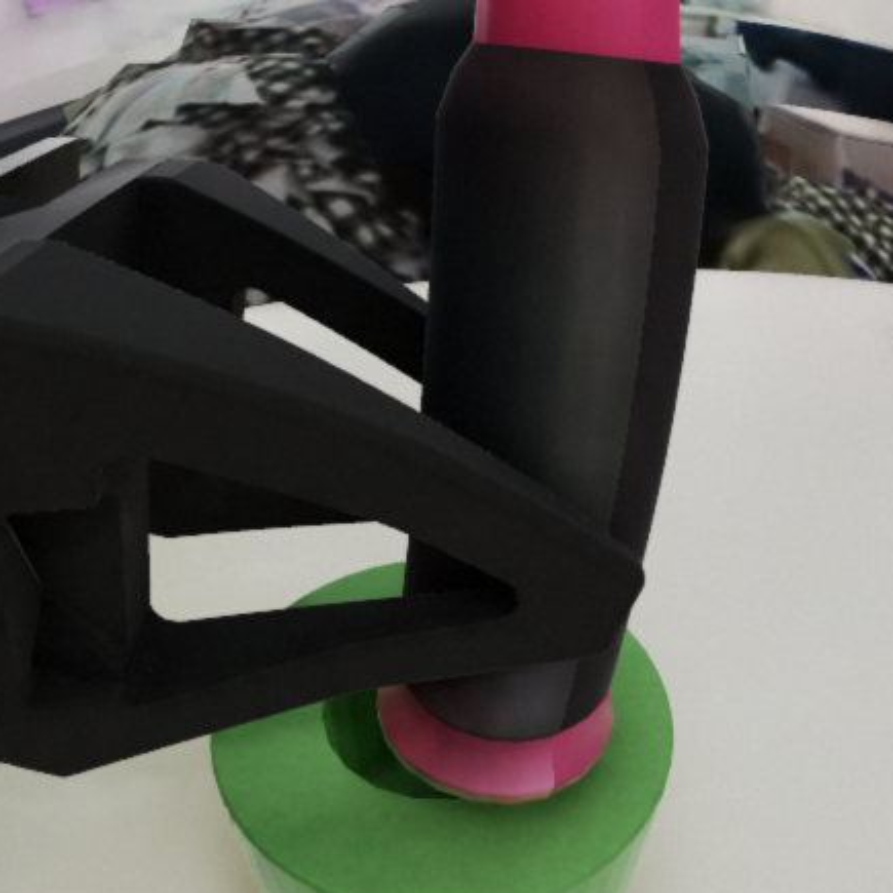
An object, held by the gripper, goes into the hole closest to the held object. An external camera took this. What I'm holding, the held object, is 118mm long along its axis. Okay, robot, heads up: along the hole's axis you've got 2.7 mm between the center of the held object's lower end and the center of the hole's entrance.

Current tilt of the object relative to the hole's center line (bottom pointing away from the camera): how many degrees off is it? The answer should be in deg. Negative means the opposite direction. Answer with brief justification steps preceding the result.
Bottom at (493, 712)
50 mm back along its center line: (527, 458)
If it were straight, that would be at (495, 462)
The difference has a component of 4.4 px farther from the camera
At about 4.02 px/mm, that's 4.4 / 4.02 = 1.1 mm
Its top leans asin(1.1 / 50) = 1° that way, so its bottom points closer to the camera
So: -1

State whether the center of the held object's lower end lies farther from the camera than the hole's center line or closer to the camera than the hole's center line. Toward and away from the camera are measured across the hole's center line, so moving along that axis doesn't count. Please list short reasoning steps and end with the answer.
Bottom at (493, 712), hole at (440, 703)
Gap along the axis ≈ 2.7 mm
Pushed straight in, it lands at (493, 722)
Its miss has a component of 18.2 px closer to the camera
Scale that way ≈ 4.29 px/mm
Offset = 18.2 / 4.29 = 4.2 mm
So: closer

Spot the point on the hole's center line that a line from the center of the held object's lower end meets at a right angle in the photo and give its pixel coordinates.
(440, 693)
